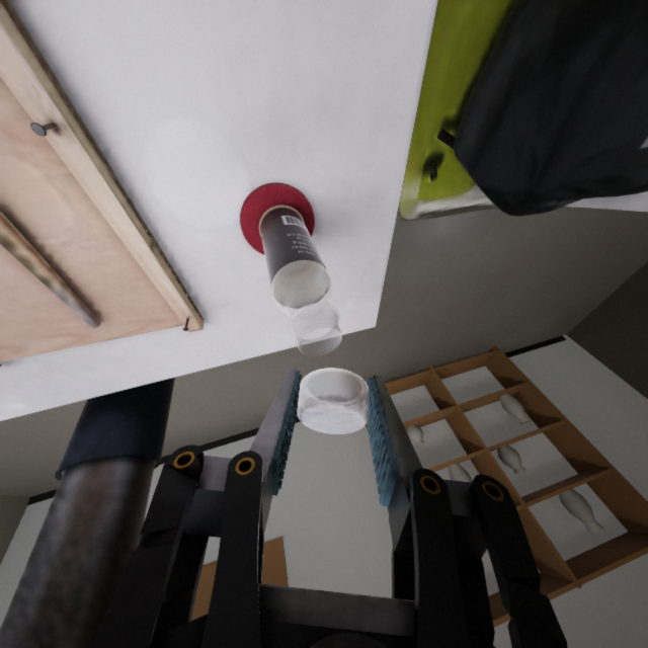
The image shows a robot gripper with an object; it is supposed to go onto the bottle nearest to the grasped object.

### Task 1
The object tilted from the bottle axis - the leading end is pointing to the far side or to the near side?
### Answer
far side
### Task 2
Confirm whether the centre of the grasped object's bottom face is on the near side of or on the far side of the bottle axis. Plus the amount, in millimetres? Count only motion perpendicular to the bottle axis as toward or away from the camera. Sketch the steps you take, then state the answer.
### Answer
Leading end at [334, 388], bottle at [319, 339]
Gap along the axis ≈ 37.8 mm
Pushed straight on, it lands at [318, 341]
Its miss has a component of 1.1 px to the far side
Scale that way ≈ 0.81 px/mm
Offset = 1.1 / 0.81 = 1.4 mm
Answer: 1.4 mm to the far side
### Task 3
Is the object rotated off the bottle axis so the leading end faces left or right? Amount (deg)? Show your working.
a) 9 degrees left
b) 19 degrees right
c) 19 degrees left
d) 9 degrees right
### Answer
Leading end at [334, 388]
20 mm back along its center line: [332, 419]
If it were straight, that would be at [344, 420]
The difference has a component of 11.5 px left
At about 1.79 px/mm, that's 11.5 / 1.79 = 6.4 mm
Its tail end leans asin(6.4 / 20) = 19° that way, so its leading end points right
Answer: b
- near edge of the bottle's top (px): [315, 325]
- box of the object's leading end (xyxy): [300, 366, 368, 405]
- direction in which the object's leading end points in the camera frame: [0.09, -0.66, 0.75]
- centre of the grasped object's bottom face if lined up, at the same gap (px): [335, 386]
